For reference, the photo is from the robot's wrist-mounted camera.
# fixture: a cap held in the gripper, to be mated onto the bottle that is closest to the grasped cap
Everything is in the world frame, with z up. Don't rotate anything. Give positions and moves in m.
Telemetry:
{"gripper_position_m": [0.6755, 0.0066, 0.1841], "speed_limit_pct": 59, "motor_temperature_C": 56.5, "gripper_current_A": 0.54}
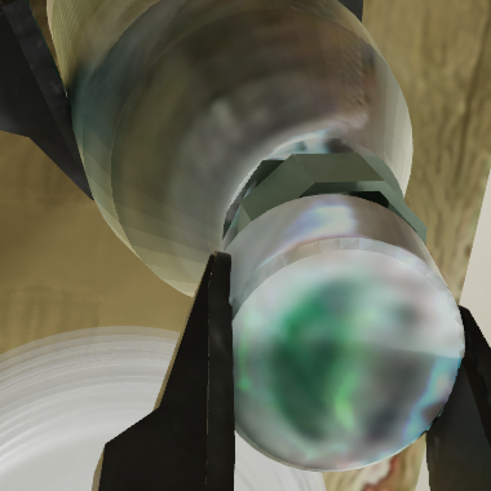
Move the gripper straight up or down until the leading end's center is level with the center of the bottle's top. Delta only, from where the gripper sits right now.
[0.0000, 0.0000, -0.0055]
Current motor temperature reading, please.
56.5 C
